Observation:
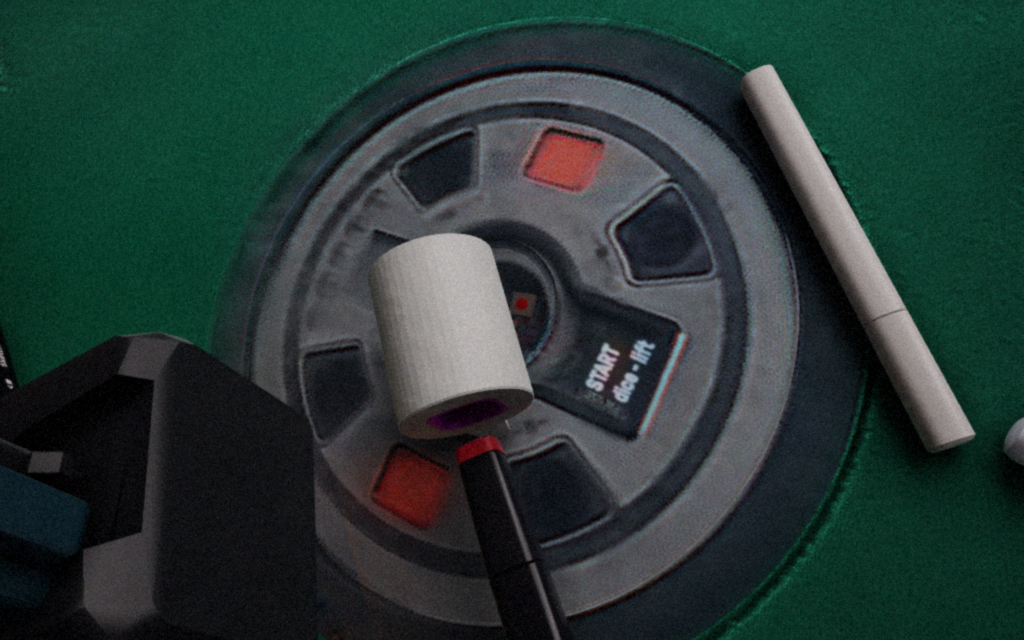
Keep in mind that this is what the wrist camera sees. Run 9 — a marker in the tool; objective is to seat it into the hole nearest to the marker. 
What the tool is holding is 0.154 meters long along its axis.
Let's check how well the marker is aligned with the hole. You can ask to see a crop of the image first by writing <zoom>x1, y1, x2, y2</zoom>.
<zoom>320, 320, 620, 620</zoom>
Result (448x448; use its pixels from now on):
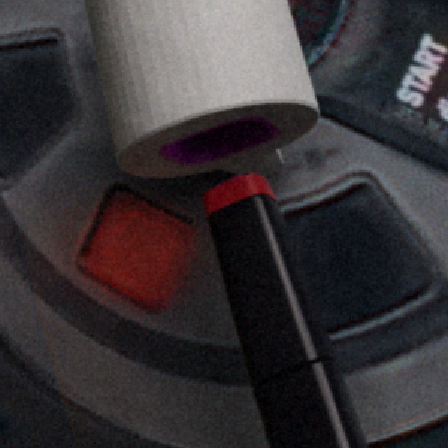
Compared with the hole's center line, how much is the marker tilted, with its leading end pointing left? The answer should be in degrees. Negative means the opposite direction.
+4
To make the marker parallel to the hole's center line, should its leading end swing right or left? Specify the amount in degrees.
right, 4 deg
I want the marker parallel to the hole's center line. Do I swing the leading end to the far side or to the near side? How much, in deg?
near side, 5 deg
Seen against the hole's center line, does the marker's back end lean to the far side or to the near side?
near side
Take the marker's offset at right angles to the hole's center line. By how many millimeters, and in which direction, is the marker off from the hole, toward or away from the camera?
8.5 mm away from the camera
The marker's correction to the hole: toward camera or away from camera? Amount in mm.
Toward camera, 8.5 mm.
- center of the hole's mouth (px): x=221, y=142
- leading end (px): x=234, y=186
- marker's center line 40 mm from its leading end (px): x=301, y=392
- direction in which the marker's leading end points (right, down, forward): [-0.32, -0.83, 0.45]
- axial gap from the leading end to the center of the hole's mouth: 6.8 mm
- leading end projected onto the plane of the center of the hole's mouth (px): x=226, y=153
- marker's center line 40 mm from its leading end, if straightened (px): x=287, y=398
